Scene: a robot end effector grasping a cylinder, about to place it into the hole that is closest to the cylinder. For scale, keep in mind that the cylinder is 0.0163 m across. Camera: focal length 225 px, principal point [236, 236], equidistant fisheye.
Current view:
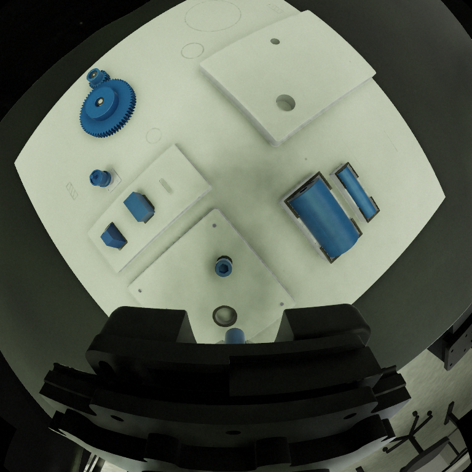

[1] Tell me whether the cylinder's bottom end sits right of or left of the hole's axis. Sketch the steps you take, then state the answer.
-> Leading end at [234, 336], hole at [225, 316]
Gap along the axis ≈ 20.7 mm
Pushed straight in, it lands at [234, 324]
Its miss has a component of 9.9 px right
Scale that way ≈ 1.13 px/mm
Offset = 9.9 / 1.13 = 8.8 mm
Answer: Right
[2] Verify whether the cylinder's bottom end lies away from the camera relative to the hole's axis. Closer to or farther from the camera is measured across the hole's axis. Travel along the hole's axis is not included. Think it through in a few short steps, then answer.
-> Leading end at [234, 336], hole at [225, 316]
Gap along the axis ≈ 20.7 mm
Pushed straight in, it lands at [234, 324]
Its miss has a component of 7.6 px away from the camera
Scale that way ≈ 0.97 px/mm
Offset = 7.6 / 0.97 = 7.8 mm
Answer: Yes
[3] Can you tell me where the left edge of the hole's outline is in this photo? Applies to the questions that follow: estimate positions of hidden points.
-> [215, 316]
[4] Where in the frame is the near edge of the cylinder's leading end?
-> [235, 327]
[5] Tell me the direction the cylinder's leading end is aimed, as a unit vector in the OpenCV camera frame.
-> [-0.01, -0.02, 1.00]
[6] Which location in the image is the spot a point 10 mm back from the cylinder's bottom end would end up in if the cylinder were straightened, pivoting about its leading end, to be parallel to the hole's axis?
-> [234, 343]
